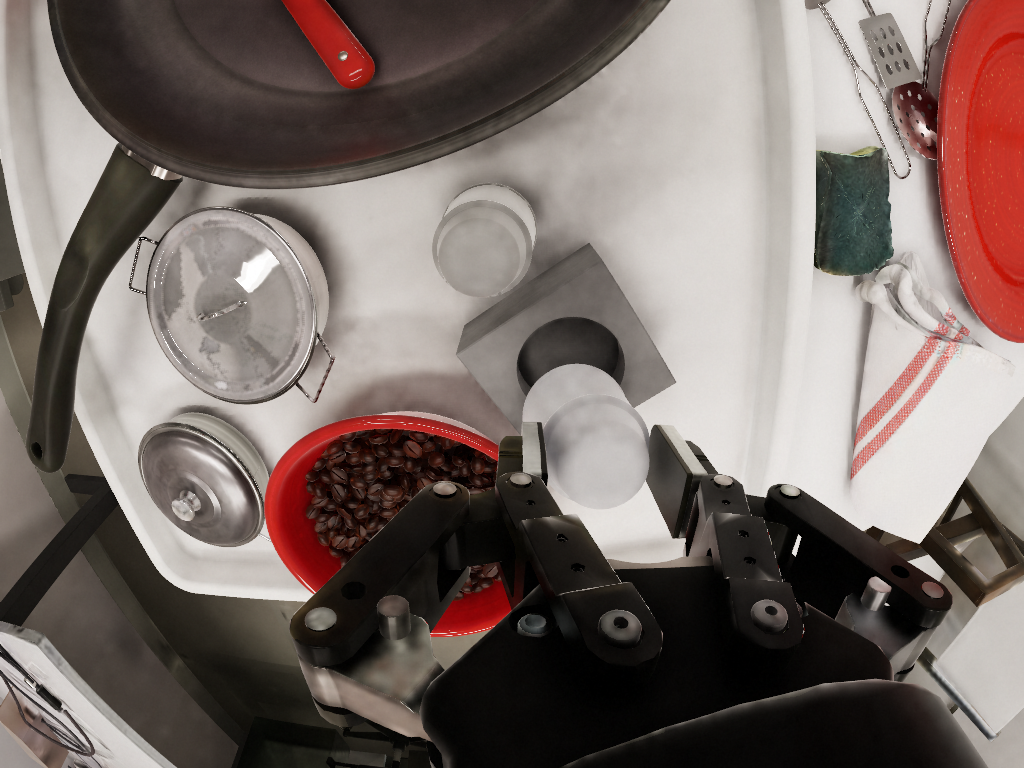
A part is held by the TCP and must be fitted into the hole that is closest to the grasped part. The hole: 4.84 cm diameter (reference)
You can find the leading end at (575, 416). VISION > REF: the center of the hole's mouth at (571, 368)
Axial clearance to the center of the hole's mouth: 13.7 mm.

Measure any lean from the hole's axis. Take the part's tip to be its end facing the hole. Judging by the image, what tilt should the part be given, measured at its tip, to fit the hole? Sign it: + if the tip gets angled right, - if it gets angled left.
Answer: 5°
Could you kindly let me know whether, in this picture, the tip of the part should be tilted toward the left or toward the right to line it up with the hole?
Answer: The tip should be tilted toward the right.
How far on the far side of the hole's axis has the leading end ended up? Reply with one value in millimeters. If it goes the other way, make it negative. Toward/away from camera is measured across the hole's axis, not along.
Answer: 16.2
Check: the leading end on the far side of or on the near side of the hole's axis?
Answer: Far side
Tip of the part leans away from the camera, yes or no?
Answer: Yes
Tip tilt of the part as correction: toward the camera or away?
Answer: As correction, the tip should be tilted 15° toward the camera.
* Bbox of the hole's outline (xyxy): [516, 316, 624, 416]
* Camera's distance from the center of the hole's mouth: 22.7 cm
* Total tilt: 16°
